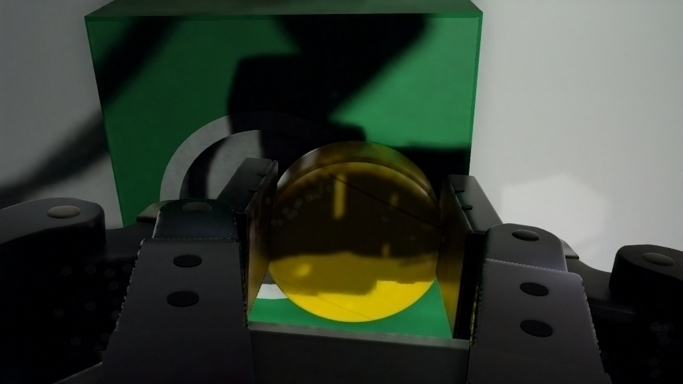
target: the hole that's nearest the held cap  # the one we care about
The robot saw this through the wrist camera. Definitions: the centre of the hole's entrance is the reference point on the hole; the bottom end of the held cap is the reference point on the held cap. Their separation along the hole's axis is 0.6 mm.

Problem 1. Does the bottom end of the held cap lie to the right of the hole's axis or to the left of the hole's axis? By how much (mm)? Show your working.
Leading end at x=353, y=218, hole at x=266, y=211
Gap along the axis ≈ 0.6 mm
Pushed straight in, it lands at x=353, y=217
Its miss has a component of 86.7 px to the right
Scale that way ≈ 4.2 px/mm
Offset = 86.7 / 4.2 = 20.6 mm
Answer: right, 20.6 mm

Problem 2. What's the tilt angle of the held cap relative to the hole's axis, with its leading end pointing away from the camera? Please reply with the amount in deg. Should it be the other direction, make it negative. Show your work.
If it were straight, the held cap would be seen about 29° from end-on
It's seen about 30° from end-on
Its tail end leans 30 - 29 = 1° further from the camera, so its leading end points nearer to the camera
Answer: -1

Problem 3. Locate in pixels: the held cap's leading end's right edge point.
x=436, y=226

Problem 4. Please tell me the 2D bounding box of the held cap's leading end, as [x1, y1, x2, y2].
[269, 140, 437, 287]

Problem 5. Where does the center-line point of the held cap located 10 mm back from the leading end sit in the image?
x=354, y=240

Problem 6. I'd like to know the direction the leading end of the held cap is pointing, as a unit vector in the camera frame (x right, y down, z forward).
[0.01, -0.46, 0.89]

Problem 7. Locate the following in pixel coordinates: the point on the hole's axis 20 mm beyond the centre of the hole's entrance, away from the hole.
x=256, y=257

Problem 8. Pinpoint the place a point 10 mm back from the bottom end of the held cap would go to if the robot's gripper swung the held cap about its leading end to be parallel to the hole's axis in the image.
x=354, y=239
